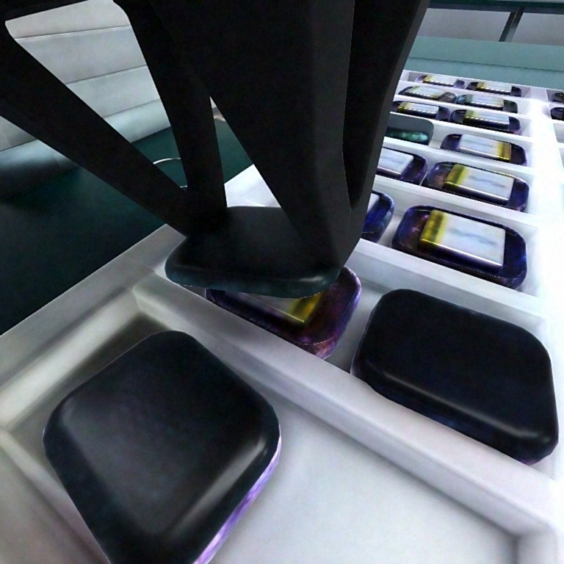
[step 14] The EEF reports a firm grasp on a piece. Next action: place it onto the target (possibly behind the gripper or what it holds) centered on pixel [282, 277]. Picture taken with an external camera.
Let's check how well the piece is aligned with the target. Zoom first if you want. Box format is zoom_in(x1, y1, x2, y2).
zoom_in(80, 150, 340, 410)
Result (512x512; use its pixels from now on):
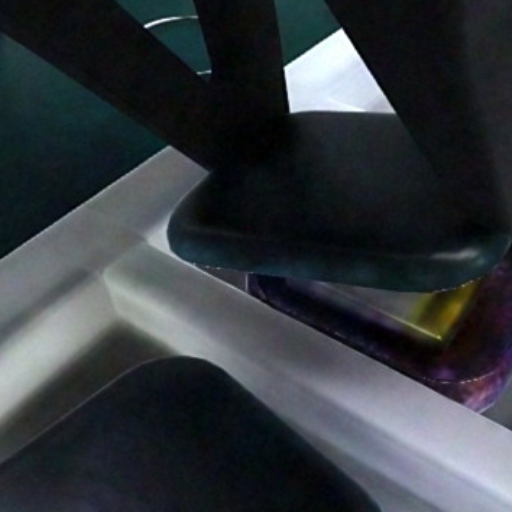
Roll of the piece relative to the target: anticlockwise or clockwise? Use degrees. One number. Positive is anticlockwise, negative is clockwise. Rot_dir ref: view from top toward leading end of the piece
12
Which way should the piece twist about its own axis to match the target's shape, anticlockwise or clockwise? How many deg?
Clockwise, 12 deg
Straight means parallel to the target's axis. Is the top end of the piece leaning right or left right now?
Left
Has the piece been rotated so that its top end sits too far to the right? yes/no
no
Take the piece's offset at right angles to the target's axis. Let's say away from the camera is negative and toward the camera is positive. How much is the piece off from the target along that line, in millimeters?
+5.6 mm
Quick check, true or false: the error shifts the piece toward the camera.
True
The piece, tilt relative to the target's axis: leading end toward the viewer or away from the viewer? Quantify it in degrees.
Toward, 7 deg
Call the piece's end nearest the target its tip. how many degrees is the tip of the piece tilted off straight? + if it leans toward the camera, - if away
+7°
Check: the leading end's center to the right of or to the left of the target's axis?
Left
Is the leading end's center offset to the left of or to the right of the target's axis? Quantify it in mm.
Left, 6.5 mm
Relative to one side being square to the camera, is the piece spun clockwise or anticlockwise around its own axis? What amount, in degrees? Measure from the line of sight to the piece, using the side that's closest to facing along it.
Clockwise, 27 deg
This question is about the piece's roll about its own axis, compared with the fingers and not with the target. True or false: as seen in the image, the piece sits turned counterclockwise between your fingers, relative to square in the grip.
True
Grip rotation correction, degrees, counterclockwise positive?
-15°
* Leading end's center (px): [356, 189]
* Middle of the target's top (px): [399, 251]
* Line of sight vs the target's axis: 45 deg
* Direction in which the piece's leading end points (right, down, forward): [0.12, 0.77, 0.62]
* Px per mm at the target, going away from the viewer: 4.2
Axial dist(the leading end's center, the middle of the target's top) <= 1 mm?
No
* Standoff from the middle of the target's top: 17.7 mm
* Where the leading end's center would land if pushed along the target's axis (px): [359, 276]
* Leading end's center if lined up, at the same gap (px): [401, 165]
